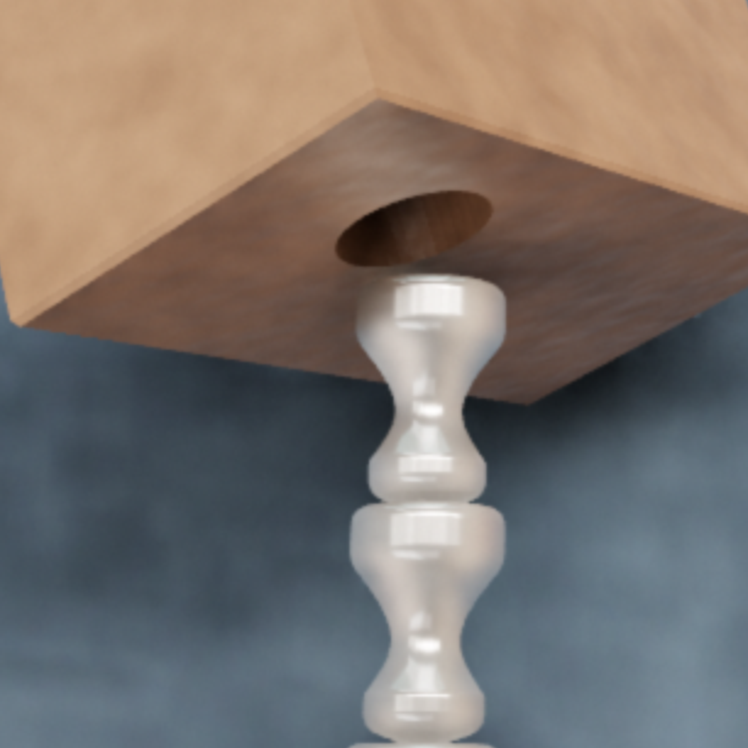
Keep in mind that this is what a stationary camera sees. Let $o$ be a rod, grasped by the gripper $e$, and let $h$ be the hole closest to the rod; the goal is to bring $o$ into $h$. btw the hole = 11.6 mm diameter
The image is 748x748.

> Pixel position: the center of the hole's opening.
(414, 229)
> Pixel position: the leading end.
(431, 287)
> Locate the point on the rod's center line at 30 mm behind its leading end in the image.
(421, 712)
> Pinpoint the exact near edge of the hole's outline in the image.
(405, 198)
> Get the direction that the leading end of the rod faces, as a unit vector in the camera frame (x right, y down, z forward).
[0.01, -0.95, 0.31]
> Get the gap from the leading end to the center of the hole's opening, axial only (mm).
2.3 mm
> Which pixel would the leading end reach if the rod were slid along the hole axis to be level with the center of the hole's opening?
(423, 259)
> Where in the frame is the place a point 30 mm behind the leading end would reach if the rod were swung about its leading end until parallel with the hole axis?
(548, 686)
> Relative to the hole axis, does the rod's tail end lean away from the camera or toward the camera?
away
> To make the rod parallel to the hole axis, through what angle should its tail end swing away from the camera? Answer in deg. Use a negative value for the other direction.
-8
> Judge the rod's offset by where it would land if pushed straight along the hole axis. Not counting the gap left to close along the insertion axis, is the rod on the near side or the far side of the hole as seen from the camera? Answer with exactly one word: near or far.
far
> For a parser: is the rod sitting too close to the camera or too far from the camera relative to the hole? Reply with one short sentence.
It is too far from the camera.
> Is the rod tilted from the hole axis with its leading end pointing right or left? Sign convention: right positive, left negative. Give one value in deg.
17
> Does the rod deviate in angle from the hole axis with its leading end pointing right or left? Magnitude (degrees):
right, 17 deg
